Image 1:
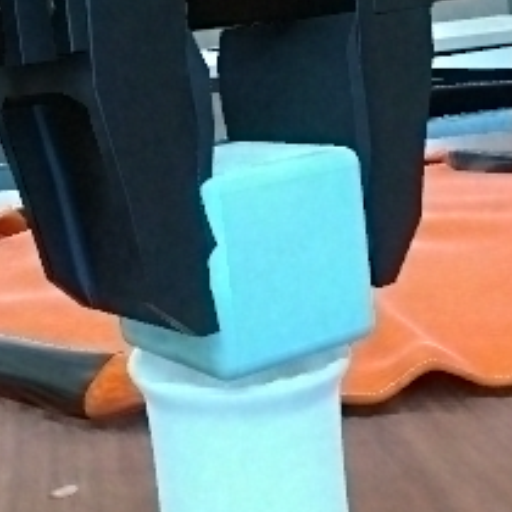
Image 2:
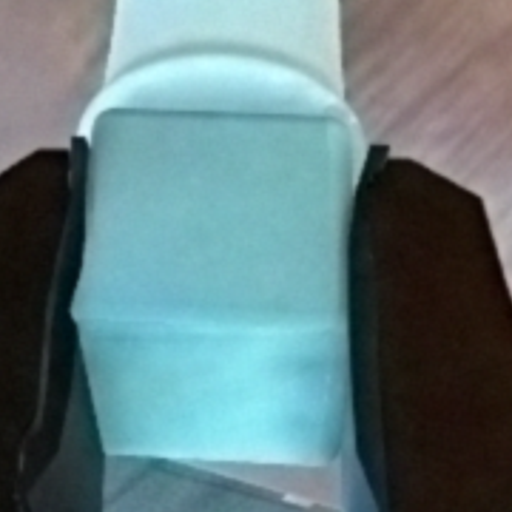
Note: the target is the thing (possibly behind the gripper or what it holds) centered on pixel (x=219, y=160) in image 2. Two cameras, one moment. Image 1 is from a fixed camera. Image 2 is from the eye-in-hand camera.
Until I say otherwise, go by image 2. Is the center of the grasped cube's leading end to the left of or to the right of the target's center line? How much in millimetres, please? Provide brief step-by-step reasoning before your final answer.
Leading end at (220, 181), target at (219, 160)
Gap along the axis ≈ 1.2 mm
Pushed straight on, it lands at (220, 171)
Its miss has a component of 1.6 px right
Scale that way ≈ 9.73 px/mm
Offset = 1.6 / 9.73 = 0.2 mm
Answer: Right, 0.2 mm
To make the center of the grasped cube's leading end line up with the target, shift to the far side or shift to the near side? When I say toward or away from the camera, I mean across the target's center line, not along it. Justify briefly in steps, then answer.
Image 2: leading end at (220, 181), target at (219, 160)
Image 1: leading end at (245, 342), target at (236, 348)
Let g be the gap along the axis, d the offset away from image 2's camera, and s the offset to the right in image 2
s ≈ 0.2 mm
In image 2 it looks 2.1 mm out along the axis: 0.8 g + 0.6 d = 2.1
In image 1 it looks 0.7 mm out along the axis: 0.95 g - 0.26 d + 0.18 s = 0.7
Solving: g = 1.2 mm, d = 1.9 mm
Answer: Near side
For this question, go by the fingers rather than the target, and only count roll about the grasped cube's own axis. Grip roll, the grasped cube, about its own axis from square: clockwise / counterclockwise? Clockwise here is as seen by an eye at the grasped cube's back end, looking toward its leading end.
Clockwise
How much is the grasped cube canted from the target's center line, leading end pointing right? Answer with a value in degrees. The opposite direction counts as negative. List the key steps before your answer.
Leading end at (220, 181)
20 mm back along its center line: (212, 355)
If it were straight, that would be at (212, 357)
The difference has a component of 0.3 px right
At about 10.83 px/mm, that's 0.3 / 10.83 = 0.0 mm
Its back end leans asin(0.0 / 20) = 0° that way
Answer: 0
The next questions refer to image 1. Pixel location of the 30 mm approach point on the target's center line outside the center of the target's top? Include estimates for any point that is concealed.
(214, 126)
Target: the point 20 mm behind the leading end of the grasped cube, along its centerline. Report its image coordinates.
(228, 193)
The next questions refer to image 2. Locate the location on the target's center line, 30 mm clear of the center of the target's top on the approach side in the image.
(206, 437)
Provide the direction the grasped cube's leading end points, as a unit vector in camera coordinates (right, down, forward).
[0.07, -0.72, 0.69]
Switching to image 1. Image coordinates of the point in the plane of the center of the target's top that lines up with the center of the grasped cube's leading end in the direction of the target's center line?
(246, 351)
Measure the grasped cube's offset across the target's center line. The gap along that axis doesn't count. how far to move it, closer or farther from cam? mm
farther, 1.5 mm
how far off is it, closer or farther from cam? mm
closer, 1.5 mm
